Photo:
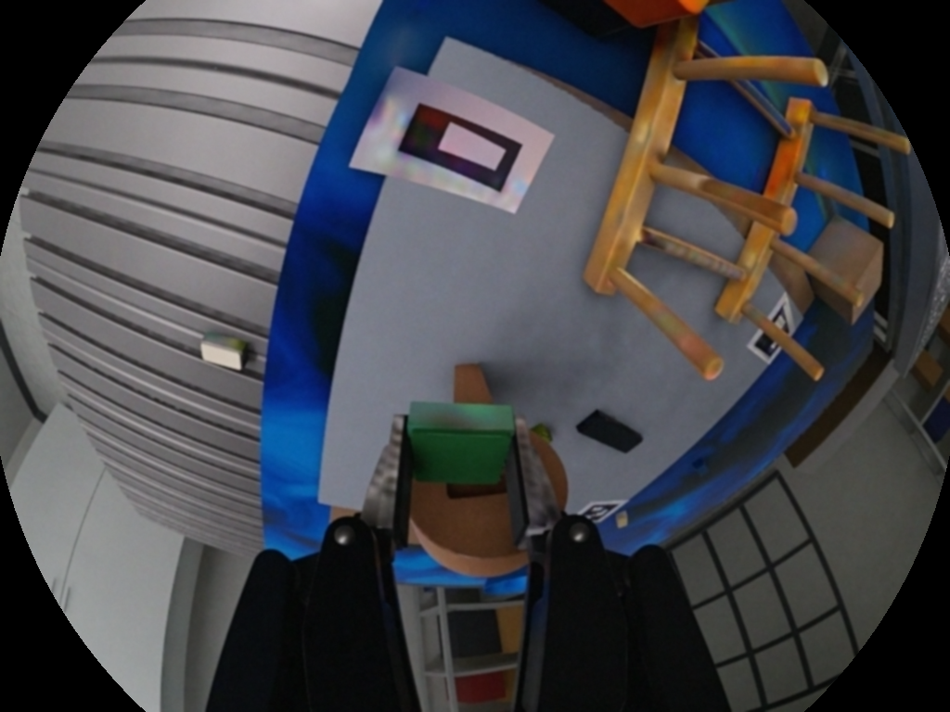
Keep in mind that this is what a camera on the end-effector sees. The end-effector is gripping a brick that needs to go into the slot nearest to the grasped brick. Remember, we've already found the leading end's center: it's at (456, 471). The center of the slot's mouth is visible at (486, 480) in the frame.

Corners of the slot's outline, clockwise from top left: (444, 469), (522, 461), (529, 490), (446, 499)
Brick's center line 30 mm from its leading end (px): (461, 421)
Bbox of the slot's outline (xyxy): [444, 461, 529, 499]
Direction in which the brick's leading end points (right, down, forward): [-0.09, 0.77, 0.64]
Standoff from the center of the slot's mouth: 23.5 mm
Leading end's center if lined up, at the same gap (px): (488, 450)

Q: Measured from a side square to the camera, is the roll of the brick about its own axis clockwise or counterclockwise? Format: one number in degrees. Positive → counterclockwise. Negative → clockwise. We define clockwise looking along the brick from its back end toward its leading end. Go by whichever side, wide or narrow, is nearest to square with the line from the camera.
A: 4

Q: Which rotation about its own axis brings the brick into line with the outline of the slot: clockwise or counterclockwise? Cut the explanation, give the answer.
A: Counterclockwise

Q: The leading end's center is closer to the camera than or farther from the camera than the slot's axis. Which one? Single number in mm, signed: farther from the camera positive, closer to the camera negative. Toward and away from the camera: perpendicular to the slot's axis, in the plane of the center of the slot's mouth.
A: -10.0

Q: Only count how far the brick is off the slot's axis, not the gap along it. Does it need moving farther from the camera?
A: Yes.

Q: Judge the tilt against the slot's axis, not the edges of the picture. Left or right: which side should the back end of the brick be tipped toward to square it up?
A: Left

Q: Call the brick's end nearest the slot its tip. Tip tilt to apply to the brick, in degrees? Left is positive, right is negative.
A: -4°

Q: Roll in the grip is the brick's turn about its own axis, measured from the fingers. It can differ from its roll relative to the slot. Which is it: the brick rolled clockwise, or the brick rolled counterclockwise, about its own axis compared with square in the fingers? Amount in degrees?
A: Clockwise, 1 degree
